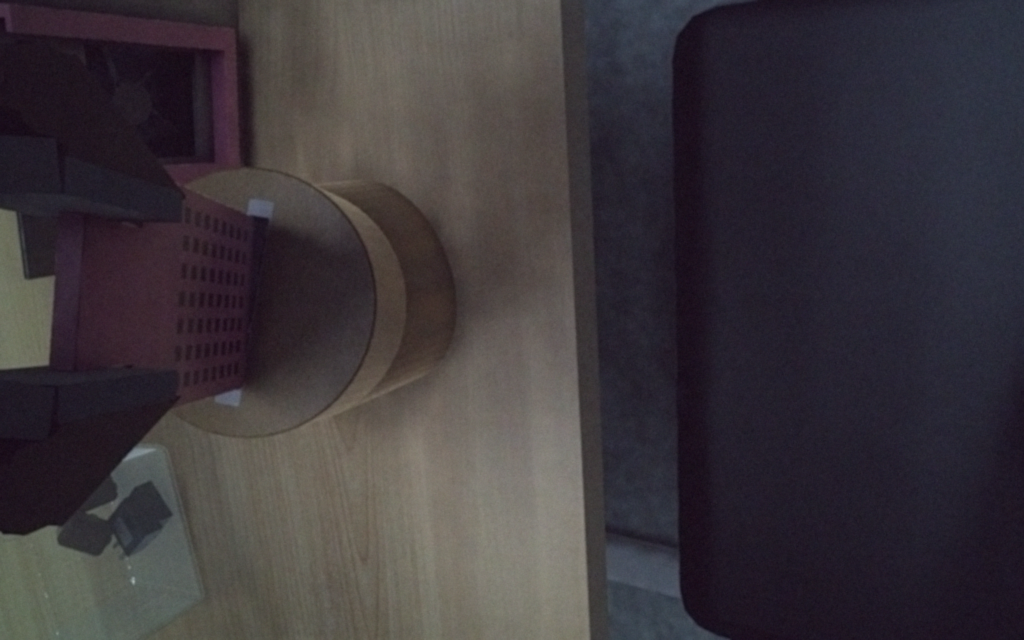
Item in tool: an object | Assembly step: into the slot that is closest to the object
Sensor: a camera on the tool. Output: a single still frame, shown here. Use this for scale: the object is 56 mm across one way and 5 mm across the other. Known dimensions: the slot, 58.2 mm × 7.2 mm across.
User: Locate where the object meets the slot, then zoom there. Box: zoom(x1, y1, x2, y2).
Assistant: zoom(0, 80, 410, 490)
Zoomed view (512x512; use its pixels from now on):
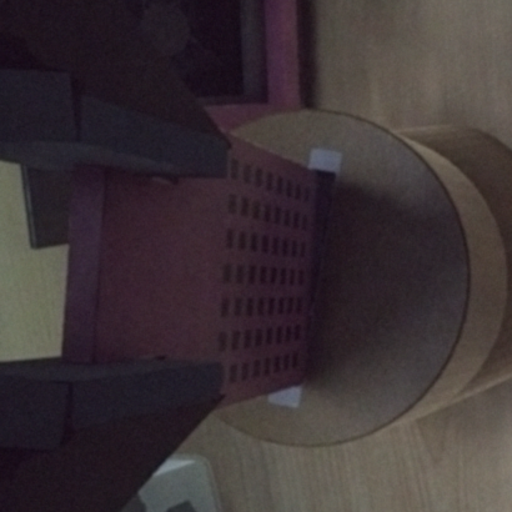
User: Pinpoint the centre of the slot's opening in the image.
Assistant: x=304, y=278
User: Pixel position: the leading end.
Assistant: x=304, y=277
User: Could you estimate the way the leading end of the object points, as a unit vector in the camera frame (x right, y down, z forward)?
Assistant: [-0.05, 0.00, 1.00]
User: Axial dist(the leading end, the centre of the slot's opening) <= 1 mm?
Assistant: Yes
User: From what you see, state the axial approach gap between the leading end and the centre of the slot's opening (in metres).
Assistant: 0.0008 m
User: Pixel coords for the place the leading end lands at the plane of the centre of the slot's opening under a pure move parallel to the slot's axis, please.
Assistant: x=305, y=277
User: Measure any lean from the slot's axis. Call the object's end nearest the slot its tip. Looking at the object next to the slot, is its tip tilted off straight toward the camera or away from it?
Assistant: Its tip is tilted off away from the camera.
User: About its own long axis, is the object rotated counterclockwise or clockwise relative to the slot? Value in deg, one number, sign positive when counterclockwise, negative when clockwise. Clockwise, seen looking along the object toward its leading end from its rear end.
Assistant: +6
